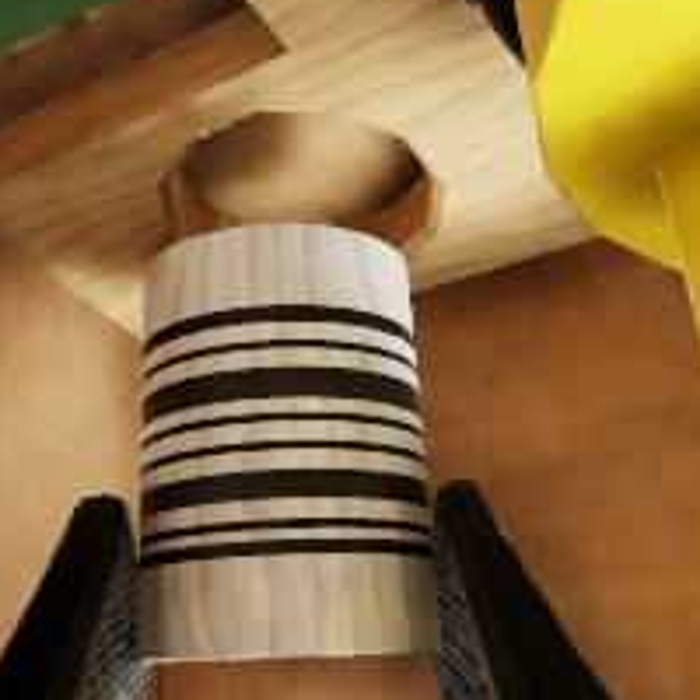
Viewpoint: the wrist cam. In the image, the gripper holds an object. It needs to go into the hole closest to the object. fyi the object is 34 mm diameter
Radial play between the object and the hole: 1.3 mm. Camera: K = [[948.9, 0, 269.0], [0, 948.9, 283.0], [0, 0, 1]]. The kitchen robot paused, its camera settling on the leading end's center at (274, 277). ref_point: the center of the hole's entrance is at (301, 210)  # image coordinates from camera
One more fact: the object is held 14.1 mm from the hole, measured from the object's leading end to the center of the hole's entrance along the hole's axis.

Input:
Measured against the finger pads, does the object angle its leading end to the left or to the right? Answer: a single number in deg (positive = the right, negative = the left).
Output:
0

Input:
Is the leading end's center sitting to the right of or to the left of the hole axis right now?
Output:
left

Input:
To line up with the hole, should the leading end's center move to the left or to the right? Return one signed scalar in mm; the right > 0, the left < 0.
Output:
3.3

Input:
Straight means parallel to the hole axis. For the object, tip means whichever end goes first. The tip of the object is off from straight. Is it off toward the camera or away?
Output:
toward

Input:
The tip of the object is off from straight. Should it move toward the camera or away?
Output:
away

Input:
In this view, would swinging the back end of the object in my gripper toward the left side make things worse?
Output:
No

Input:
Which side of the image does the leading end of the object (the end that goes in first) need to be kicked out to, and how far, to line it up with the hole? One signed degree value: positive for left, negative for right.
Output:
-4°

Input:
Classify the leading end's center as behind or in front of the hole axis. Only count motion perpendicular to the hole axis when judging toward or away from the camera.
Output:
in front
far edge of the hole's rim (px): (298, 288)
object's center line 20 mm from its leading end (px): (281, 429)
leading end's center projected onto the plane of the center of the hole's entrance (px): (278, 194)
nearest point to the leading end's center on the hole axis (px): (299, 293)
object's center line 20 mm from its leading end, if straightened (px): (269, 416)
